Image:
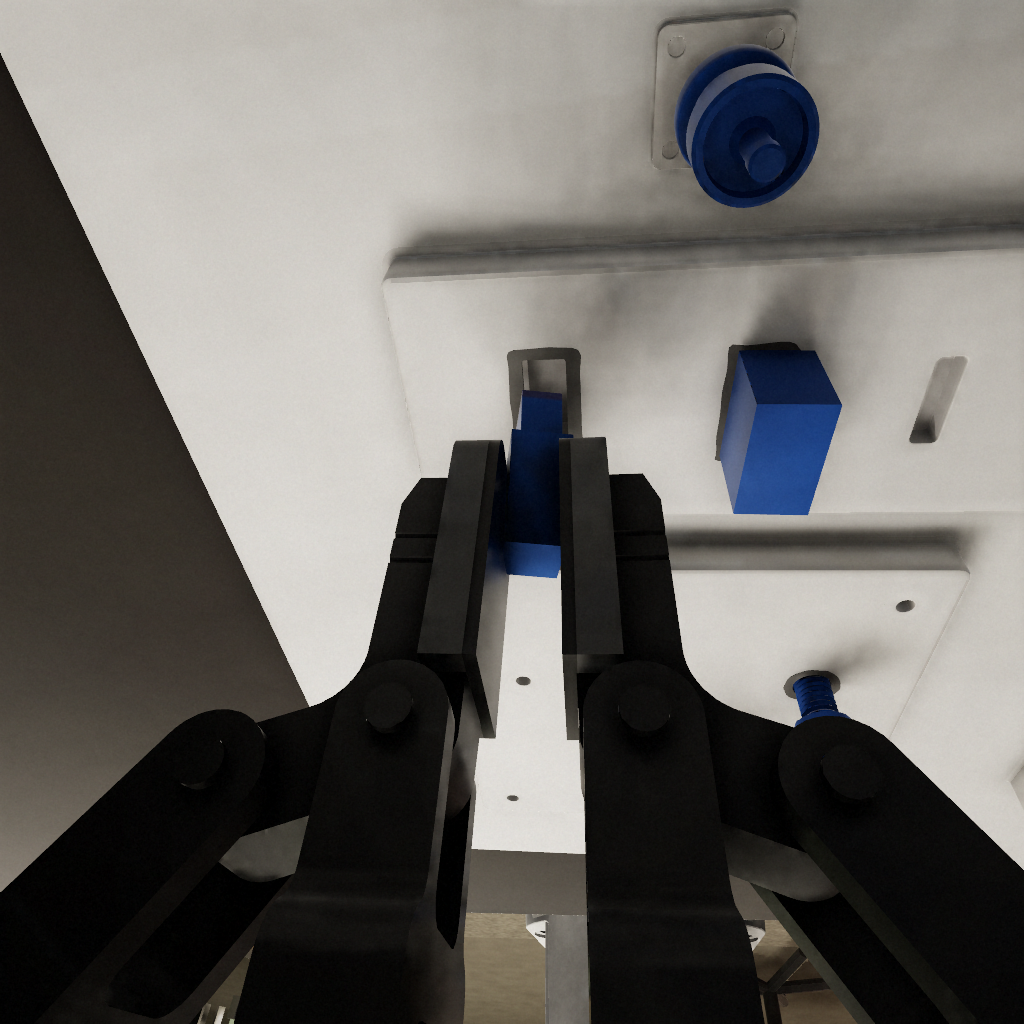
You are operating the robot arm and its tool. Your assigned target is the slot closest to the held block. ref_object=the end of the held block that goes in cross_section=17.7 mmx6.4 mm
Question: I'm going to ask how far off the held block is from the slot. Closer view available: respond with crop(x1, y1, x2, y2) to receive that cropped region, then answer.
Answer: crop(330, 230, 690, 590)
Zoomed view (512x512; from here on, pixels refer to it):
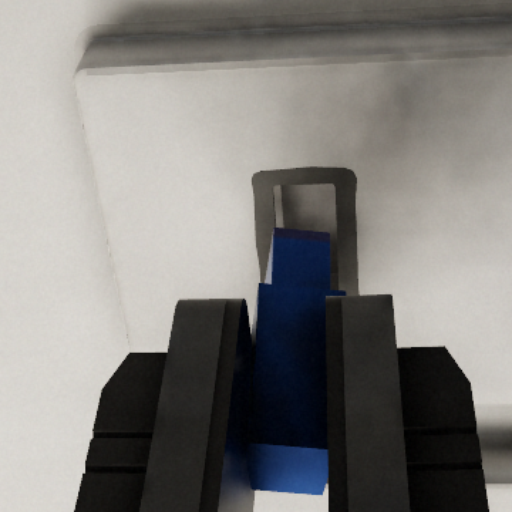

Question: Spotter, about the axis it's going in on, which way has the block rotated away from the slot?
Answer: Clockwise

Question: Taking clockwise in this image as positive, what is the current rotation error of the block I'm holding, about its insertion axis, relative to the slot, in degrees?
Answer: +11°

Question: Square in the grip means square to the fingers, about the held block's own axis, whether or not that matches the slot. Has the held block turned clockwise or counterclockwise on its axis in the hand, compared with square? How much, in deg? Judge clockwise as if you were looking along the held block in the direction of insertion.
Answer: 11° clockwise

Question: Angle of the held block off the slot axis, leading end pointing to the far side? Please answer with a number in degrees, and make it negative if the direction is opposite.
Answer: -14

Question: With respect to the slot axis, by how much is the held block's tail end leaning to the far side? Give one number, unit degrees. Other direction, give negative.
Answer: 14

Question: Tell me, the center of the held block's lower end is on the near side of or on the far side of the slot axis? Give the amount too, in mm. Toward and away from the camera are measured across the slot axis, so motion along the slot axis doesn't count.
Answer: 0.4 mm to the far side

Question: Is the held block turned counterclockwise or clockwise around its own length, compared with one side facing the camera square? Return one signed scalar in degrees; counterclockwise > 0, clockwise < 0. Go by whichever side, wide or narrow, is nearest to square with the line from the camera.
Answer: -6

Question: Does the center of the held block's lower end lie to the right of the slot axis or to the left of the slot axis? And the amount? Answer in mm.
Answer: 1.6 mm left

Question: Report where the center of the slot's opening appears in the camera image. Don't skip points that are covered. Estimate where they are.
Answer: (307, 255)

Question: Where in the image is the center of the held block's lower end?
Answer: (291, 282)

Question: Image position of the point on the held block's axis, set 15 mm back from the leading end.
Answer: (289, 385)

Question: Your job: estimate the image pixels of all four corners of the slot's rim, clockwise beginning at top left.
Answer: (273, 185), (334, 183), (338, 318), (283, 319)

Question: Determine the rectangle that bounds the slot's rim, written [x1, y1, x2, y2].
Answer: [273, 183, 338, 319]

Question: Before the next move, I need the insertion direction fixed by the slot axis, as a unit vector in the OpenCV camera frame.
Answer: [0.08, -0.66, 0.75]

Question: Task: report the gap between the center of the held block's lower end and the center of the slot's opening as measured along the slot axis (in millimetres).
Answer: 5.6

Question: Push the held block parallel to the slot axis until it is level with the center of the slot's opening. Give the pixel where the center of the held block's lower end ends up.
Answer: (294, 256)

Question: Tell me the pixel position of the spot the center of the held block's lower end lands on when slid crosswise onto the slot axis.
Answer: (305, 281)
